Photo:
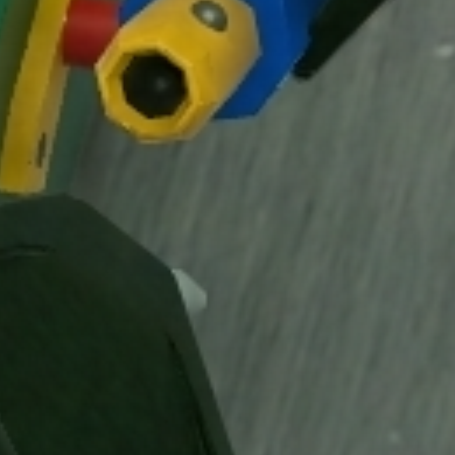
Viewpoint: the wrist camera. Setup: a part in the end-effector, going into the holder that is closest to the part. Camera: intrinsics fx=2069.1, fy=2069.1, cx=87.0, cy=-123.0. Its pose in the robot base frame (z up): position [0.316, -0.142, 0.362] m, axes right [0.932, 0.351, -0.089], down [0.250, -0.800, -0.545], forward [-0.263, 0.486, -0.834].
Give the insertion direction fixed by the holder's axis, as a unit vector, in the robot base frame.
[0.00, 0.74, -0.67]

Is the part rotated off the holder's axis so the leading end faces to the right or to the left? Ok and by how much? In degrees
Can't tell exactly from this view: somewhere between 10 degrees right and 47 degrees right. A closer look or another angle would help.

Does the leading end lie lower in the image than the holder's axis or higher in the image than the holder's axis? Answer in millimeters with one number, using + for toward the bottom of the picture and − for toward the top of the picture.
12.3

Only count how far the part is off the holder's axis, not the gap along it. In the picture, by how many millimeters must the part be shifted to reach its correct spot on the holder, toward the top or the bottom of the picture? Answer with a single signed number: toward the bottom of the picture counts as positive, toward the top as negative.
-12.3 mm

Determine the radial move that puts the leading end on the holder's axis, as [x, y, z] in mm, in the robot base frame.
[-11.2, 7.1, 7.8]

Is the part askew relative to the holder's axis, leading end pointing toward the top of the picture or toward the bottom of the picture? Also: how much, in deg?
Can't tell exactly from this view: somewhere between 7 degrees up and 31 degrees down. I'd look again from closer, or from another side.

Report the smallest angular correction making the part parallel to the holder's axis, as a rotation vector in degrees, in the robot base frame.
[21, 15, 17]

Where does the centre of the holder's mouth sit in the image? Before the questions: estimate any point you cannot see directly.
(148, 89)

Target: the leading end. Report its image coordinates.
(199, 300)

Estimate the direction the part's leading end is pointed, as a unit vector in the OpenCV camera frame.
[0.57, 0.23, 0.79]

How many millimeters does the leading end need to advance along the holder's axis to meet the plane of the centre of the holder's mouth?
15.0 mm

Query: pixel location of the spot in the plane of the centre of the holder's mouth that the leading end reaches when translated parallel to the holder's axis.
(244, 231)
